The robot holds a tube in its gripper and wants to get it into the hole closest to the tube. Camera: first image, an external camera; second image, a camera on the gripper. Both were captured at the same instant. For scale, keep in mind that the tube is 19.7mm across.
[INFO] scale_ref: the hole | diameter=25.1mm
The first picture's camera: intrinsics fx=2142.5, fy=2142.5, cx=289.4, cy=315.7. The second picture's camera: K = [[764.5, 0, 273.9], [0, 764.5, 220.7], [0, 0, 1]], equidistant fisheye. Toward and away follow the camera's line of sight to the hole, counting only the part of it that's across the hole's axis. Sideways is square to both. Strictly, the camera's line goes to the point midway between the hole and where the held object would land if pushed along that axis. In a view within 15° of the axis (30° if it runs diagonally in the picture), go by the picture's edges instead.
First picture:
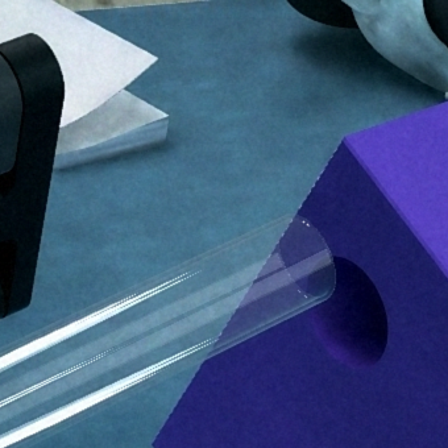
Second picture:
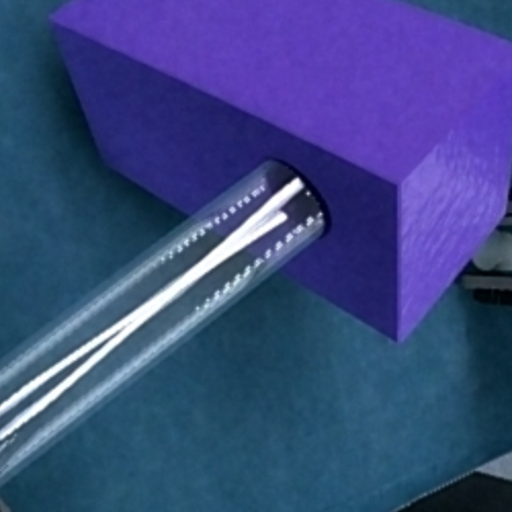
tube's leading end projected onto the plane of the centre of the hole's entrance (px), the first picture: (330, 247)
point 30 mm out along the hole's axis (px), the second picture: (204, 280)
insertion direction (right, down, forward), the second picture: [0.65, -0.62, 0.44]
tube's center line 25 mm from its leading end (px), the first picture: (211, 302)
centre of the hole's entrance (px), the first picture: (346, 312)

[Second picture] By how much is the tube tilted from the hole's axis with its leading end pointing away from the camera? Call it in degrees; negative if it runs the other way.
-5.2
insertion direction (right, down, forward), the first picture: [0.74, -0.30, 0.61]
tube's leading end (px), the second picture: (293, 198)

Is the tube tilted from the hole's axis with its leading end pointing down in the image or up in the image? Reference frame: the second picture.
down

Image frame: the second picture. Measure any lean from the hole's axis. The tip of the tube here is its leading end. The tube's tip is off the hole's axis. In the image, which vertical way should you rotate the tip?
Up

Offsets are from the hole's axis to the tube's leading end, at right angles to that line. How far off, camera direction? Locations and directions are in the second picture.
14.4 mm too close to the camera.

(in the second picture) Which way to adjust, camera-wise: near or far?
Far.
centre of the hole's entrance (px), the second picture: (290, 198)
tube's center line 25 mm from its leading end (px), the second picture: (204, 266)
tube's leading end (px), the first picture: (306, 257)
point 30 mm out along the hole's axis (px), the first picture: (239, 356)
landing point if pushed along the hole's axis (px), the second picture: (313, 178)
